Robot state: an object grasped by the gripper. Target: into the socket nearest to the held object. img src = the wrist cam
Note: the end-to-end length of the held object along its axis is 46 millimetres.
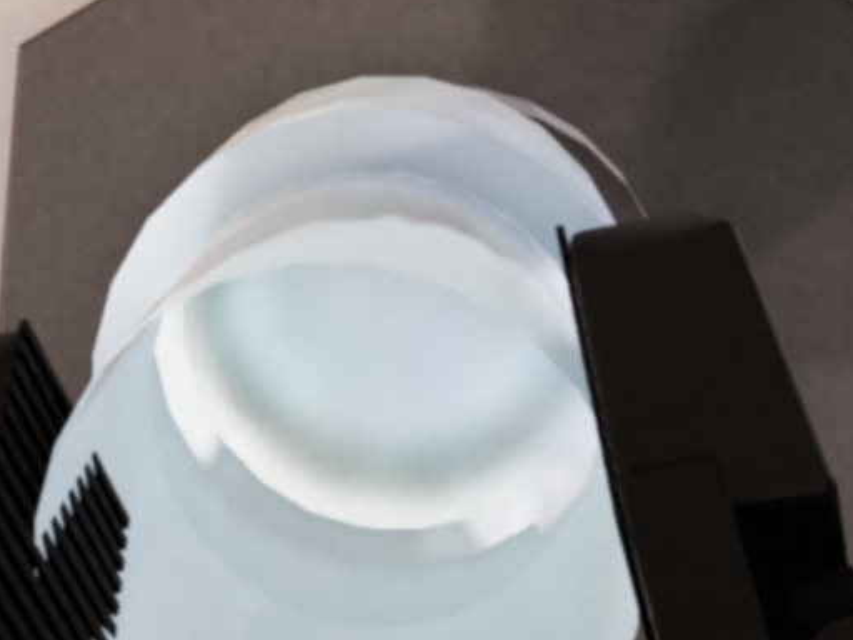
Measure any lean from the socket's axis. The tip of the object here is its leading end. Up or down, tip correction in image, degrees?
Down 16°
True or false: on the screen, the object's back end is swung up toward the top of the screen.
False
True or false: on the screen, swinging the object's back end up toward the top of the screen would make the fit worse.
False
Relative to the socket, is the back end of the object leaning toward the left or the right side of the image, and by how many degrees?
Toward the right side, 6 degrees
